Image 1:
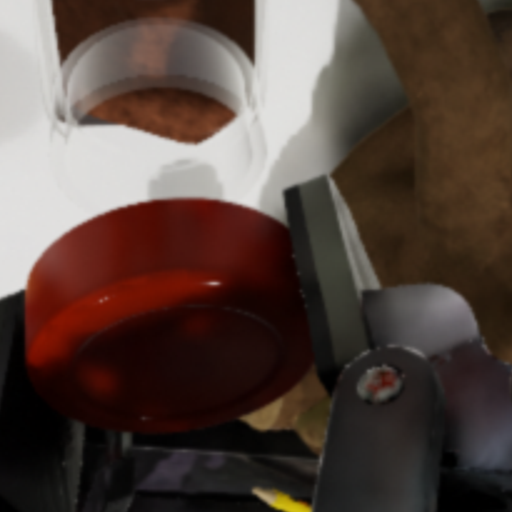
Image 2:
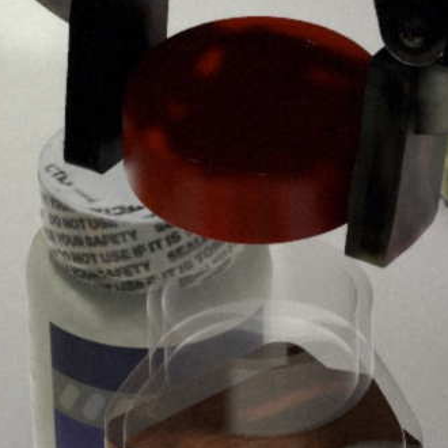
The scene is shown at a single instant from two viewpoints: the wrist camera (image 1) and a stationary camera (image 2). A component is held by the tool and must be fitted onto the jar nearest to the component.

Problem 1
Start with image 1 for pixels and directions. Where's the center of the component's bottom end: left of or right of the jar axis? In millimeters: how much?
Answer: Right, 0.4 mm

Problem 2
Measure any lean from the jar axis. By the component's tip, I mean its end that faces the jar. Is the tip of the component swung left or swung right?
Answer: It's swung left.

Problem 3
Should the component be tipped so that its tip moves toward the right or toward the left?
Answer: Its tip should move toward the right.

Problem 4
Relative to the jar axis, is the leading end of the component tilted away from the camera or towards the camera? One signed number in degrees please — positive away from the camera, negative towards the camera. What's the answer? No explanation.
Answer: -1

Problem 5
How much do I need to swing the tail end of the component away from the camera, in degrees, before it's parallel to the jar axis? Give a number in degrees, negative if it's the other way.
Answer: -1

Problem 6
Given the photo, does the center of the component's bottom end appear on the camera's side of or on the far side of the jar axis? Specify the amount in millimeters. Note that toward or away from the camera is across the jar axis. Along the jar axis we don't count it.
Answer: Camera's side, 0.1 mm

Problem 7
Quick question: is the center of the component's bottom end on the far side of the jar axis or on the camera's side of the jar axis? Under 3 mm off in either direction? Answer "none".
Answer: none
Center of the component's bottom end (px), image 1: (170, 290)
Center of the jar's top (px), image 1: (159, 159)
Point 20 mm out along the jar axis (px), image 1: (164, 248)
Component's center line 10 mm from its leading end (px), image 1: (176, 345)
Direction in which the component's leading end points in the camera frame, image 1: [-0.14, -0.79, 0.60]
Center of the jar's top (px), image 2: (259, 297)
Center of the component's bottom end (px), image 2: (258, 159)
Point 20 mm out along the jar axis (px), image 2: (257, 201)
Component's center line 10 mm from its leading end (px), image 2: (258, 111)
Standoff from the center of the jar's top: 28.6 mm
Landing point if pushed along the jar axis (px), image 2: (262, 297)
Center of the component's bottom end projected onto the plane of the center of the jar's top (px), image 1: (162, 159)

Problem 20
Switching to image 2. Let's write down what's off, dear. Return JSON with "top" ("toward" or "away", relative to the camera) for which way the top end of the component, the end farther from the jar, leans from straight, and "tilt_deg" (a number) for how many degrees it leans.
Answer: {"top": "toward", "tilt_deg": 3}

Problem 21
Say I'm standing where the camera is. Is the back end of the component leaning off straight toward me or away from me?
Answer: Toward
